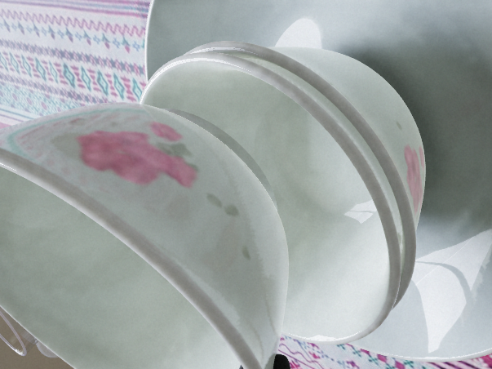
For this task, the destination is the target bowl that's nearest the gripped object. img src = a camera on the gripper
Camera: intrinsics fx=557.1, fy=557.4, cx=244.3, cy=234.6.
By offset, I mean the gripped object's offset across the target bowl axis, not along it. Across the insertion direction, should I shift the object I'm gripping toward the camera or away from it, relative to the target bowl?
I should shift it away from the camera.

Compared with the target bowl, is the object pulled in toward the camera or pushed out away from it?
Pulled in

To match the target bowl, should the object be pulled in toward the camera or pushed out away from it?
Pushed out

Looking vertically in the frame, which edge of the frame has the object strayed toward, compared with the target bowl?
The top edge

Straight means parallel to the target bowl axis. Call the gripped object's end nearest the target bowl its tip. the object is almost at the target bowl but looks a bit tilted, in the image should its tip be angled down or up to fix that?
its tip should be angled down.

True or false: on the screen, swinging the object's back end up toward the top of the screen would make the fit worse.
False

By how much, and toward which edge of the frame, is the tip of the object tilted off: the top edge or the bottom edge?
11° toward the top edge
